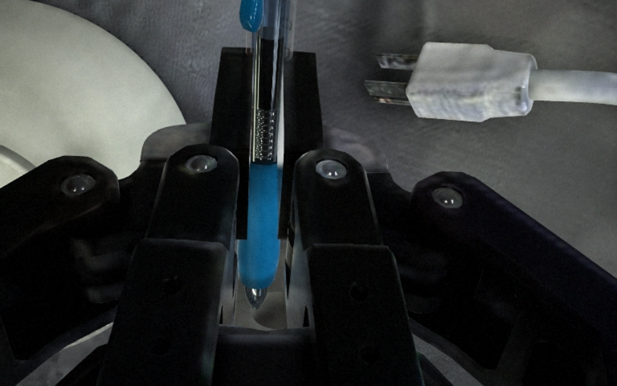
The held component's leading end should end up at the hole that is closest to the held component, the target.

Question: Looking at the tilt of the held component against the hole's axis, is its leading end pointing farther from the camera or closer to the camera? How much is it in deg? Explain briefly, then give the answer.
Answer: Leading end at (255, 305)
50 mm back along its center line: (262, 165)
If it were straight, that would be at (259, 154)
The difference has a component of 10.7 px closer to the camera
At about 2.24 px/mm, that's 10.7 / 2.24 = 4.8 mm
Its tail end leans asin(4.8 / 50) = 6° that way, so its leading end points farther from the camera
=> Farther, 6 degrees

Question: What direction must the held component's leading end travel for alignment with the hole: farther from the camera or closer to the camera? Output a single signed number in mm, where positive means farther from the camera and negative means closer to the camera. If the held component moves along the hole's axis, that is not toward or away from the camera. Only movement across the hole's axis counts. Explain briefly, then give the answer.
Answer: Leading end at (255, 305), hole at (276, 309)
Gap along the axis ≈ 1.5 mm
Pushed straight in, it lands at (255, 309)
Its miss has a component of 0.6 px closer to the camera
Scale that way ≈ 2.51 px/mm
Offset = 0.6 / 2.51 = 0.2 mm
=> 0.2

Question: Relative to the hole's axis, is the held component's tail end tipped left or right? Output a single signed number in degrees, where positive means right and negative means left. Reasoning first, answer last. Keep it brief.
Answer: Leading end at (255, 305)
50 mm back along its center line: (262, 165)
If it were straight, that would be at (259, 154)
The difference has a component of 3.4 px right
At about 4.22 px/mm, that's 3.4 / 4.22 = 0.8 mm
Its tail end leans asin(0.8 / 50) = 1° that way, so its leading end points left
=> 1
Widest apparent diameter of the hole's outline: 53 px
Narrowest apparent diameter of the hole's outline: 37 px
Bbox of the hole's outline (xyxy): [250, 291, 303, 329]
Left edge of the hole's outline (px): (250, 309)
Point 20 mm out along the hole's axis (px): (279, 255)
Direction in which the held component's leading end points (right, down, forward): [-0.08, 0.76, 0.64]
